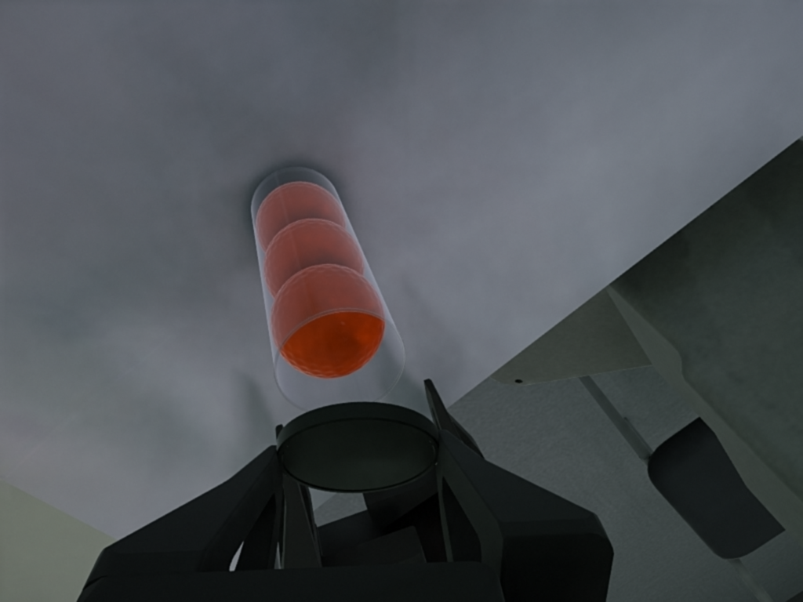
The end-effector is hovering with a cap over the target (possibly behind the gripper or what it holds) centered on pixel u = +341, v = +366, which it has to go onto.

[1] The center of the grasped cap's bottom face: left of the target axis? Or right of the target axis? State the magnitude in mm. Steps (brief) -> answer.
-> Leading end at (358, 443), target at (341, 366)
Gap along the axis ≈ 40.3 mm
Pushed straight on, it lands at (335, 361)
Its miss has a component of 4.3 px left
Scale that way ≈ 2.93 px/mm
Offset = 4.3 / 2.93 = 1.5 mm
=> left, 1.5 mm
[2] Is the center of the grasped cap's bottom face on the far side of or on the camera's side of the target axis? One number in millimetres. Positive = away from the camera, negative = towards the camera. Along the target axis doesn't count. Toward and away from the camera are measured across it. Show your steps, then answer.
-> Leading end at (358, 443), target at (341, 366)
Gap along the axis ≈ 40.3 mm
Pushed straight on, it lands at (335, 361)
Its miss has a component of 6.0 px towards the camera
Scale that way ≈ 2.28 px/mm
Offset = 6.0 / 2.28 = 2.6 mm
=> -2.6
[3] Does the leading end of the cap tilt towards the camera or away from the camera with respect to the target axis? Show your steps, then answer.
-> If it were straight, the cap would be seen about 46° from end-on
It's seen about 63° from end-on
Its tail end leans 63 - 46 = 17° away from the camera, so its leading end points towards the camera
=> towards
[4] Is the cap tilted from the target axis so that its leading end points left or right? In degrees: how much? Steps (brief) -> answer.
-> Leading end at (358, 443)
10 mm back along its center line: (359, 475)
If it were straight, that would be at (365, 468)
The difference has a component of 8.0 px left
At about 3.59 px/mm, that's 8.0 / 3.59 = 2.2 mm
Its tail end leans asin(2.2 / 10) = 13° that way, so its leading end points right
=> right, 13°
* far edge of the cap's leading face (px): (373, 477)
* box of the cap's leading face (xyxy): [277, 402, 439, 478]
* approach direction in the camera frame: [-0.25, -0.52, 0.82]
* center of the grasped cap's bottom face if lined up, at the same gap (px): (365, 448)
